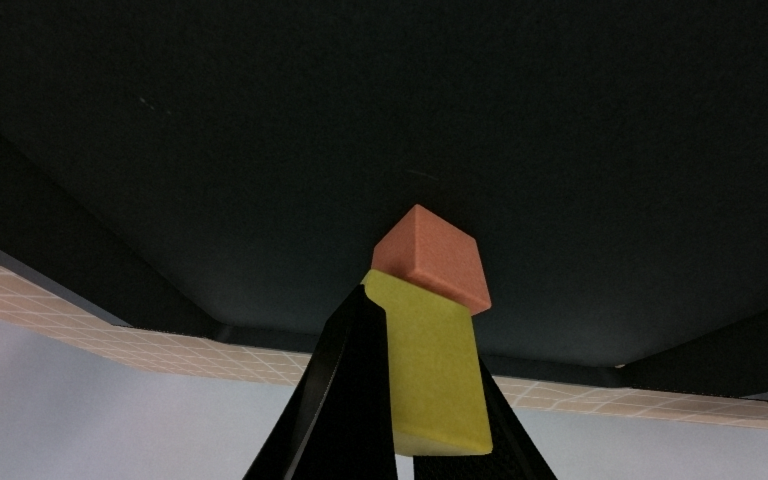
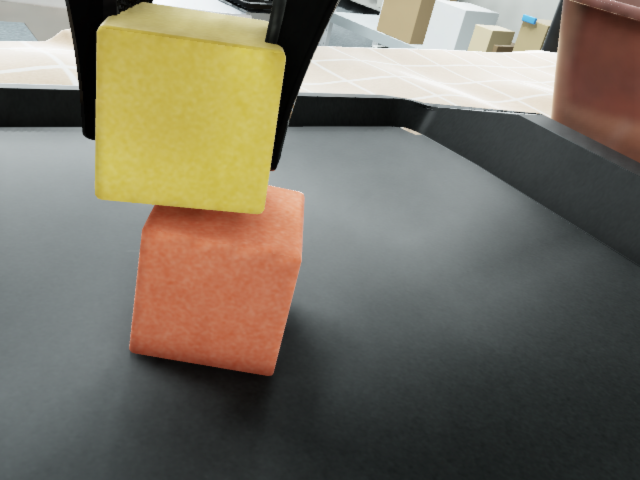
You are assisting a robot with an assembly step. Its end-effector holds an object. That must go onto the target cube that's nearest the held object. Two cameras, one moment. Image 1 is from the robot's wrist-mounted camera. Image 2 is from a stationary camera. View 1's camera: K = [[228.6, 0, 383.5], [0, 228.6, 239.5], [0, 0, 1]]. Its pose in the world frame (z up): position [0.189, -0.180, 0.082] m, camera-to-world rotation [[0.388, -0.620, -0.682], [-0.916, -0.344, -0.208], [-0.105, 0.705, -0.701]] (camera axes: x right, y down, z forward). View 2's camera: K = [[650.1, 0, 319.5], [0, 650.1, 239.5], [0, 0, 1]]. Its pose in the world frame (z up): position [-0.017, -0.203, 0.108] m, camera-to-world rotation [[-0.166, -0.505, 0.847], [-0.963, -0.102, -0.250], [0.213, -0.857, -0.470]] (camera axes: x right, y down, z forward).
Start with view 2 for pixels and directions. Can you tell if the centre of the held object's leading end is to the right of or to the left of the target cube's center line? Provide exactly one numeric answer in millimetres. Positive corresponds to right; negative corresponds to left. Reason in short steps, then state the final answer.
Leading end at (184, 177), target cube at (232, 206)
Gap along the axis ≈ 5.1 mm
Pushed straight on, it lands at (182, 197)
Its miss has a component of 50.9 px left
Scale that way ≈ 4.34 px/mm
Offset = 50.9 / 4.34 = 11.7 mm
Answer: -11.7
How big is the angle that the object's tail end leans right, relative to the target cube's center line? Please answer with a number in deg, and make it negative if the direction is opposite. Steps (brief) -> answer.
Leading end at (184, 177)
30 mm back along its center line: (195, 44)
If it were straight, that would be at (201, 47)
The difference has a component of 6.5 px left
At about 4.93 px/mm, that's 6.5 / 4.93 = 1.3 mm
Its tail end leans asin(1.3 / 30) = 2° that way, so its leading end points right
Answer: -2
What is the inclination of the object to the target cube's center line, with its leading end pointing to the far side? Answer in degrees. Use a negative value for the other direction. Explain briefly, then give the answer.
Leading end at (184, 177)
30 mm back along its center line: (195, 44)
If it were straight, that would be at (201, 47)
The difference has a component of 1.3 px to the far side
At about 1.2 px/mm, that's 1.3 / 1.2 = 1.1 mm
Its tail end leans asin(1.1 / 30) = 2° that way, so its leading end points to the near side
Answer: -2
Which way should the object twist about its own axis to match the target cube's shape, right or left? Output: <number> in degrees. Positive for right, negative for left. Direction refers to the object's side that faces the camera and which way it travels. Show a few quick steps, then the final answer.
Across its leading end, its midline runs from (106, 169) to (259, 185)
Matched to the target cube, that would run from (108, 165) to (259, 189)
So it's rolled about 8° right
Answer: -8
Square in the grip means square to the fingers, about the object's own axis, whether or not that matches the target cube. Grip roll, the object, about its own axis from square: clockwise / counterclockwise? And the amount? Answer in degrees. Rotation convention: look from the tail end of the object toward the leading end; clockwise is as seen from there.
counterclockwise, 9°
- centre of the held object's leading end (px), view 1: (397, 311)
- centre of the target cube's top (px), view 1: (424, 309)
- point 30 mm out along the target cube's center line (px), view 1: (425, 405)
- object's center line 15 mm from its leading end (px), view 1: (392, 356)
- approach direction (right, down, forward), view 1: [0.11, -0.71, 0.70]
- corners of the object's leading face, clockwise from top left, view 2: (116, 143), (255, 158), (264, 217), (93, 201)
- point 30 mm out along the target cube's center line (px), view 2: (253, 82)
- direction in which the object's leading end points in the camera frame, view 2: [-0.17, 0.88, 0.44]
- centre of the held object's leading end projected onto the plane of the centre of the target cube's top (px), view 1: (398, 298)
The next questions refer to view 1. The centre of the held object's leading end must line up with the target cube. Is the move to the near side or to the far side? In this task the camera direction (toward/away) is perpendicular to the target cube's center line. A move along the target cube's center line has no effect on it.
far side
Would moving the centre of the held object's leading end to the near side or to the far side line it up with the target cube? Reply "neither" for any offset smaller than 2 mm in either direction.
far side
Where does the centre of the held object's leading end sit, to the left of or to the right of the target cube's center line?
left
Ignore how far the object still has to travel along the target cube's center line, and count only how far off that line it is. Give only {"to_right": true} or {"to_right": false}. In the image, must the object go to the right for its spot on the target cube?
{"to_right": true}
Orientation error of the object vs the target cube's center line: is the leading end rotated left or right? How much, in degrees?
right, 1°
